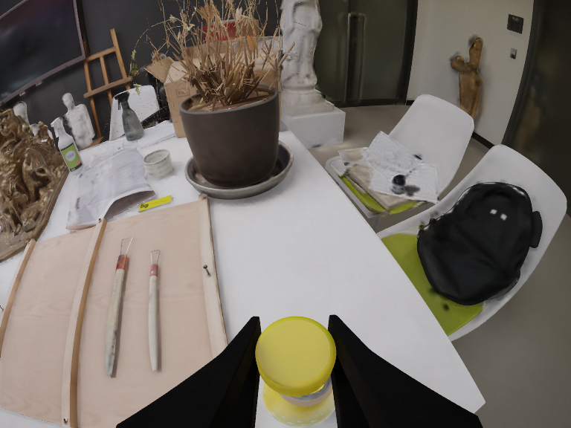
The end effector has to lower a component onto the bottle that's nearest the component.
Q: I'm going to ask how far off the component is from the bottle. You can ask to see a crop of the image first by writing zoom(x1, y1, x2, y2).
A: zoom(220, 288, 360, 428)
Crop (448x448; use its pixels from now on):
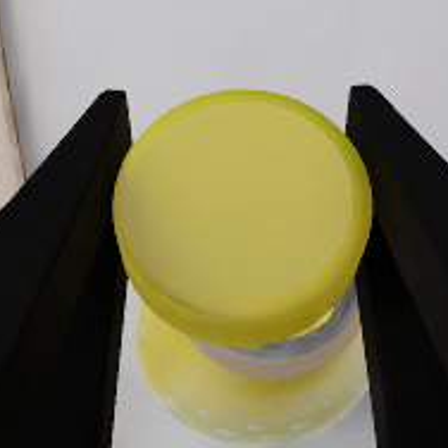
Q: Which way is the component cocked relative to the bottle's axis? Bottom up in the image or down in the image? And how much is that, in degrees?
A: Down, 1 degree
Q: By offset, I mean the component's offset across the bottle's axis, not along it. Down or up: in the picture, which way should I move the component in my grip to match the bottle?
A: down
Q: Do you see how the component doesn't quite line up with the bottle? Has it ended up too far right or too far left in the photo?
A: It's ended up too far left.
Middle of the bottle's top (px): (276, 272)
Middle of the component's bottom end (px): (241, 236)
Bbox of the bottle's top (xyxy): [190, 196, 361, 352]
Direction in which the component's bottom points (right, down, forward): [0.02, 0.75, 0.66]
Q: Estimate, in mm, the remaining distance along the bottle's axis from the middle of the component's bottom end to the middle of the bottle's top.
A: Unclear when looking along the axis: roughly 14 to 27 mm. A look from the side would settle it.
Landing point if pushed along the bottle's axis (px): (239, 261)
